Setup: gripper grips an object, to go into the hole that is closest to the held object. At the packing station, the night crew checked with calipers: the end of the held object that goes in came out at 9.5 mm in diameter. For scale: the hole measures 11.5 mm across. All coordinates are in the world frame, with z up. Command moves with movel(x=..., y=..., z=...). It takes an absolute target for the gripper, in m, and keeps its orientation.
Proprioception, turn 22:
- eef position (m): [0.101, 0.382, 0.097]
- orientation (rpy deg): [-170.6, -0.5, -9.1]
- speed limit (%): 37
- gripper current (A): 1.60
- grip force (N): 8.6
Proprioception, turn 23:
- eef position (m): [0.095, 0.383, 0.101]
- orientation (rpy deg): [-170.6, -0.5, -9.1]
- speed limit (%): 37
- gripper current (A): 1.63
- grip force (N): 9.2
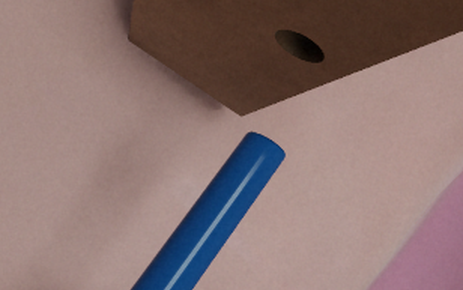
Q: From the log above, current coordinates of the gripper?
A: [0.095, 0.383, 0.101]
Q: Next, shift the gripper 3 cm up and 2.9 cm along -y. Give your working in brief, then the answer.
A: Now at [0.095, 0.383, 0.101]
Move by [0.000, -0.029, 0.030]
x: 0.095 + 0.000 = 0.095
y: 0.383 - 0.029 = 0.354
z: 0.101 + 0.030 = 0.131
So: movel(x=0.095, y=0.354, z=0.131)
